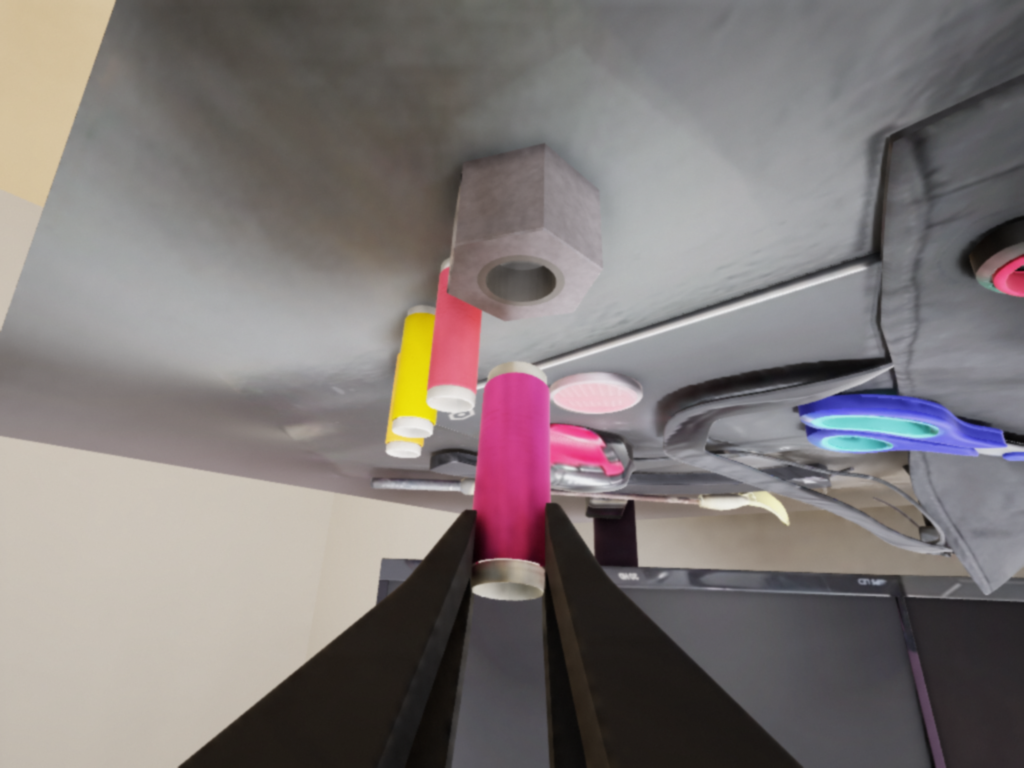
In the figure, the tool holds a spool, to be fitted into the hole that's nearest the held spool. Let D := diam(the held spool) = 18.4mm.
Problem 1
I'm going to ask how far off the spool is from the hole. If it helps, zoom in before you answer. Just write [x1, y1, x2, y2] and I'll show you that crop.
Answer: [270, 180, 800, 710]
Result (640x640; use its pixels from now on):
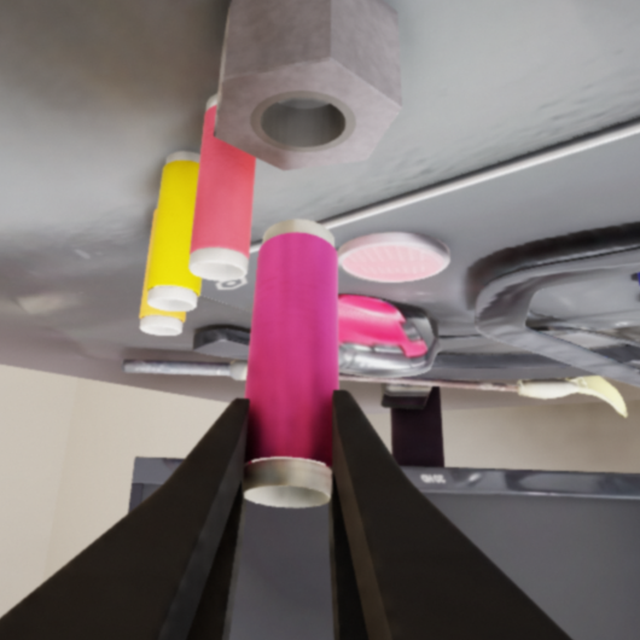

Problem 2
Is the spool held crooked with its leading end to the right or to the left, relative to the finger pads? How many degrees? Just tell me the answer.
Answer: 0 degrees

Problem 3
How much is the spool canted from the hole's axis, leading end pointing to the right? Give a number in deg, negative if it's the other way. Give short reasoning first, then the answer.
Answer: Leading end at (298, 240)
50 mm back along its center line: (289, 455)
If it were straight, that would be at (291, 465)
The difference has a component of 2.0 px to the left
At about 5.14 px/mm, that's 2.0 / 5.14 = 0.4 mm
Its back end leans asin(0.4 / 50) = 0° that way
So: 0

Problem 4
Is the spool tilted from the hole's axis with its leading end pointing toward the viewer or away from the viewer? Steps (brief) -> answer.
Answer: If it were straight, the spool would be seen about 67° from end-on
It's seen about 53° from end-on
Its back end leans 67 - 53 = 14° toward the viewer, so its leading end points away from the viewer
So: Away

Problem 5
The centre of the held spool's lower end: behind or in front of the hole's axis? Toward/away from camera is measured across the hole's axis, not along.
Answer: Behind

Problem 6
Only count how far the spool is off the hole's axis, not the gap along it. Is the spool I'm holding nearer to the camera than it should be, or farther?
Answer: It's farther than it should be.
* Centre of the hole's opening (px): (303, 124)
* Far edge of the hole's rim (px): (302, 147)
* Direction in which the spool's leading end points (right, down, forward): [0.04, -0.80, 0.60]
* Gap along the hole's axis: 29.7 mm
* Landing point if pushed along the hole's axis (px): (302, 133)
